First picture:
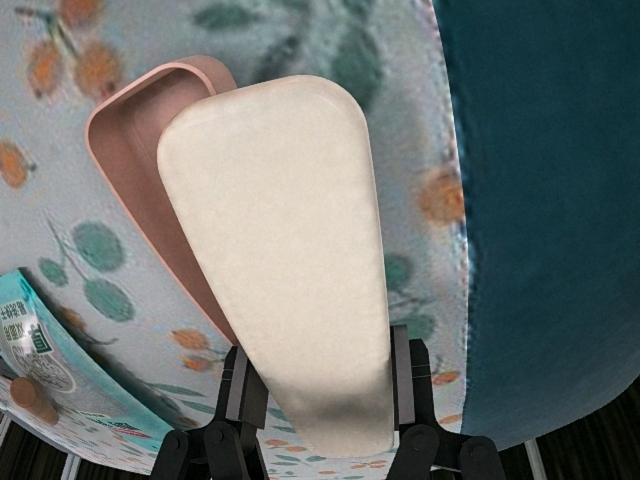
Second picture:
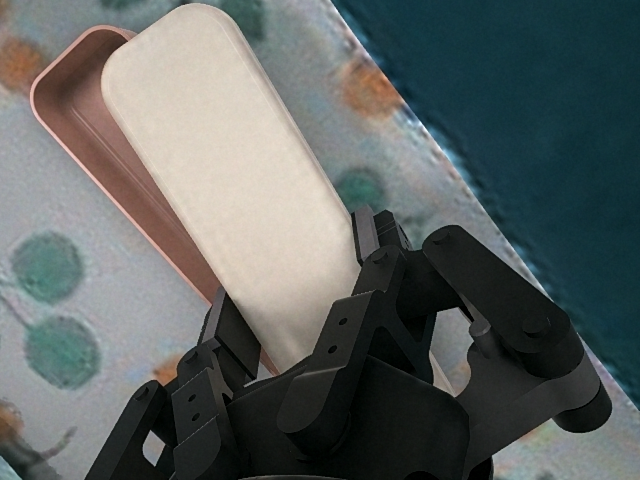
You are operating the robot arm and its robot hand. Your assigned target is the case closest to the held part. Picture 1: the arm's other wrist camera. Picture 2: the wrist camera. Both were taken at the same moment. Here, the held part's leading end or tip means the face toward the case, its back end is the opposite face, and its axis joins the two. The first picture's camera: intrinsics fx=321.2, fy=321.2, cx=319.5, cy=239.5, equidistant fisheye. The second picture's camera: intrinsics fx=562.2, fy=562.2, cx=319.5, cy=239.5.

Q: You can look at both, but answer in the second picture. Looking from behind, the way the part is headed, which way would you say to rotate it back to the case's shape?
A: Counterclockwise.

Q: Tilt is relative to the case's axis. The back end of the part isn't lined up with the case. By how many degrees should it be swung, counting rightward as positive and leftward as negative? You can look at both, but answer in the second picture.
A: +4.7°

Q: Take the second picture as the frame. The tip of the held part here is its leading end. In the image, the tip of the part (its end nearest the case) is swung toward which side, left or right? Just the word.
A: right

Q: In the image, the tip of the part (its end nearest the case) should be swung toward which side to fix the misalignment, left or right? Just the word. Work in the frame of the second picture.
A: left

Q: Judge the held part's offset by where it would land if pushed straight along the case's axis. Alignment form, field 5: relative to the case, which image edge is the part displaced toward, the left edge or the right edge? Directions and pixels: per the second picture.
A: Right edge

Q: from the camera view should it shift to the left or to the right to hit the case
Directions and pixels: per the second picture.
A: to the left

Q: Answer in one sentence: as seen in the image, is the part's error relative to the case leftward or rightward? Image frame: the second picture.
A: Its error is rightward.
